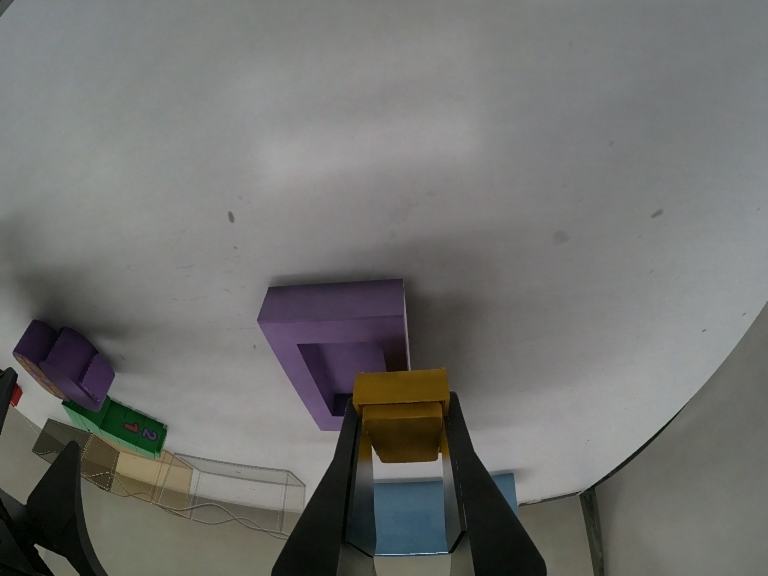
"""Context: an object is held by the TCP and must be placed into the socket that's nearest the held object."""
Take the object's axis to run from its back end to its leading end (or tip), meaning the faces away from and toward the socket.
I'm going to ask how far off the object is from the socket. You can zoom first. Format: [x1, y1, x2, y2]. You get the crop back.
[180, 150, 570, 540]
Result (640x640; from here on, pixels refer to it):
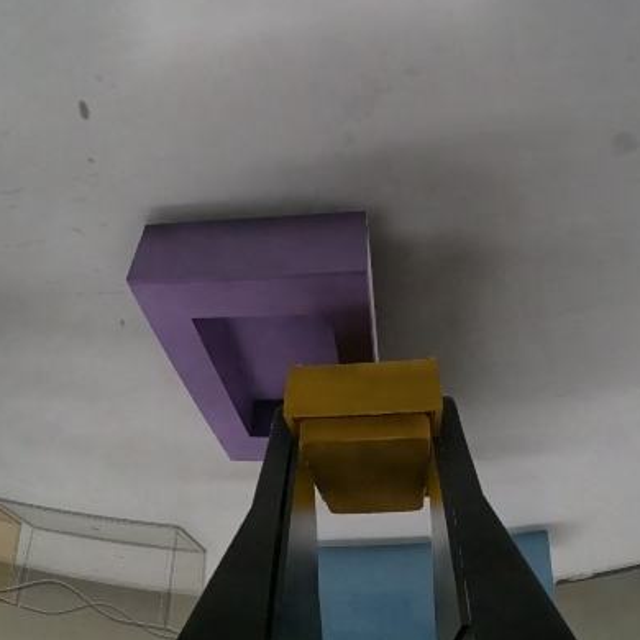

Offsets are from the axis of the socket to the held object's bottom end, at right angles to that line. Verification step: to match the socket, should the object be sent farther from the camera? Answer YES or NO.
YES

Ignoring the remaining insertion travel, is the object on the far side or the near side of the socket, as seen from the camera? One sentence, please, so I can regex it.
It is on the near side.

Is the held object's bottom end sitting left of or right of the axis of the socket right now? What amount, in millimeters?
23.4 mm right

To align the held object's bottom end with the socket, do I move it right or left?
Left

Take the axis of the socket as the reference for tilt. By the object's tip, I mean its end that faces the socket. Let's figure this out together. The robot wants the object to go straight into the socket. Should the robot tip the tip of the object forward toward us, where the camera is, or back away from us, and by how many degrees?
Back away from us, 3 degrees.

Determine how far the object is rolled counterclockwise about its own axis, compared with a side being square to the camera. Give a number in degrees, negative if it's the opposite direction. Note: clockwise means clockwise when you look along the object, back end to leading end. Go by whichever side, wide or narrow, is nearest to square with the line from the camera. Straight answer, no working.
3

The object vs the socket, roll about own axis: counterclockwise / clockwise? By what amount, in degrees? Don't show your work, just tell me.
0°

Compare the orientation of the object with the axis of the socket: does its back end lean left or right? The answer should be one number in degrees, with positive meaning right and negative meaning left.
1

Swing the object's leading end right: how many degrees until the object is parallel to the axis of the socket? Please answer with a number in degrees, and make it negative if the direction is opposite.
1

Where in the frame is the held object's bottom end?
(369, 397)

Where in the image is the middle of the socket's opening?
(282, 387)

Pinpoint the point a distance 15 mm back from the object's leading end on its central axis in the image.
(370, 450)

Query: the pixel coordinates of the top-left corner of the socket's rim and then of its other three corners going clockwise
(190, 317), (330, 313), (352, 436), (249, 437)

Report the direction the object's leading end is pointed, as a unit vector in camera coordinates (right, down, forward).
[0.01, -0.72, 0.69]

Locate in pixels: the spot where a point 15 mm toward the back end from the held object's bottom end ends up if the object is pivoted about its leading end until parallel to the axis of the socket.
(370, 449)

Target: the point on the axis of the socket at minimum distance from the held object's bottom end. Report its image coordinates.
(281, 404)

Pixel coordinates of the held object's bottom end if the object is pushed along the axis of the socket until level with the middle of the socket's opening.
(369, 379)
